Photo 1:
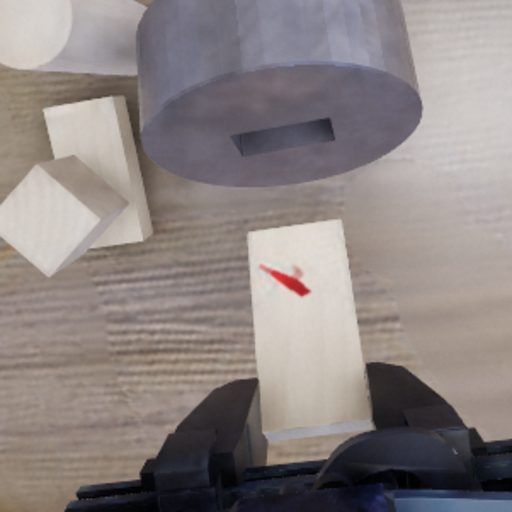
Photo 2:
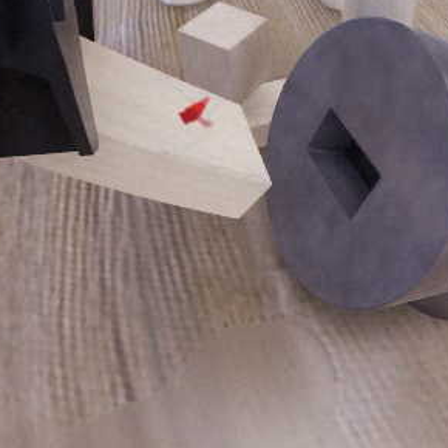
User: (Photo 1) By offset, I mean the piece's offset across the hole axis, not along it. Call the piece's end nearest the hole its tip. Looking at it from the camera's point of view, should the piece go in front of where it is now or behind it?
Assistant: front

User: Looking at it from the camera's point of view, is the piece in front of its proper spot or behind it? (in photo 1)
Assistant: behind

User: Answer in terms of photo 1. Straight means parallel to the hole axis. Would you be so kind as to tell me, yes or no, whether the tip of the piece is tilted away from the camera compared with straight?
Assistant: Yes

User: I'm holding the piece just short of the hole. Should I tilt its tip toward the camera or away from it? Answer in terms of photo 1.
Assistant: Toward the camera.

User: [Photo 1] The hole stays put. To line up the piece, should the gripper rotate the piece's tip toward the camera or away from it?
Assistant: Rotate the tip 12° toward the camera.

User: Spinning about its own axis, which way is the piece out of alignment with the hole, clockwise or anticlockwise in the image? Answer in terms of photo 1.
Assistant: It's out clockwise.

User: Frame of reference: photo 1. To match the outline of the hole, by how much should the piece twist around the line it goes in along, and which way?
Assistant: Anticlockwise, 5°.
